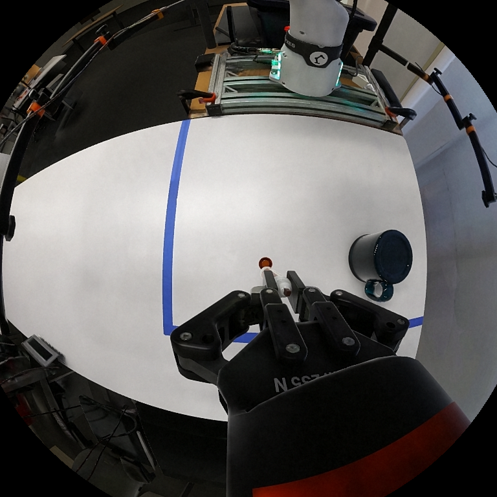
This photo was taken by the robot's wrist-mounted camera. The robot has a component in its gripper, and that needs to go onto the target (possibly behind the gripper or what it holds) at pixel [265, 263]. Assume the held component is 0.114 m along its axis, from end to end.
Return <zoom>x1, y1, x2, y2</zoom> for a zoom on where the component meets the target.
<zoom>200, 210, 300, 310</zoom>
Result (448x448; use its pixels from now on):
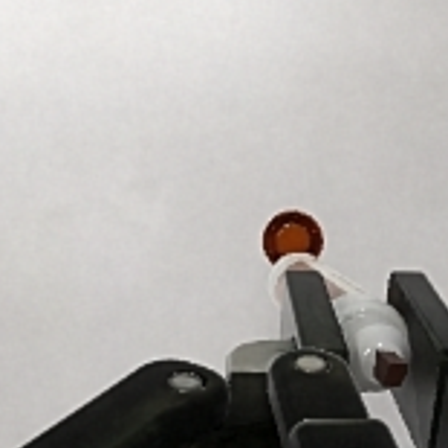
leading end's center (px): (298, 283)
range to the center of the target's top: 25.2 cm
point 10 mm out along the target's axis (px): (294, 241)
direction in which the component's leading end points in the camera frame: [-0.04, 0.00, 1.00]
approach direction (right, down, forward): [0.06, 0.08, 1.00]
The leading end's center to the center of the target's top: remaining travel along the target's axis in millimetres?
Can't tell exactly from nearly end-on: probably 0 to 15 mm. A side view would settle it.
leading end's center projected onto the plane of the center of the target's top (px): (297, 282)
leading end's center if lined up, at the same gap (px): (294, 241)
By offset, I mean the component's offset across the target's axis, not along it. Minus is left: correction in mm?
-1.3 mm
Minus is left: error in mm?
1.3 mm
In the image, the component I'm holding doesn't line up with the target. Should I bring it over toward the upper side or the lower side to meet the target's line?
upper
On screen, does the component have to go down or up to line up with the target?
Up
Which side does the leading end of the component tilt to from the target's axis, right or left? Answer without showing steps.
left
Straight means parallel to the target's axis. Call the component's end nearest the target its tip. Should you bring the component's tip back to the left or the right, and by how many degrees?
The right, 6°
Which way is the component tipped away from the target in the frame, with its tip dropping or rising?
rising
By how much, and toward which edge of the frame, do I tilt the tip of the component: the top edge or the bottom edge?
5° toward the bottom edge
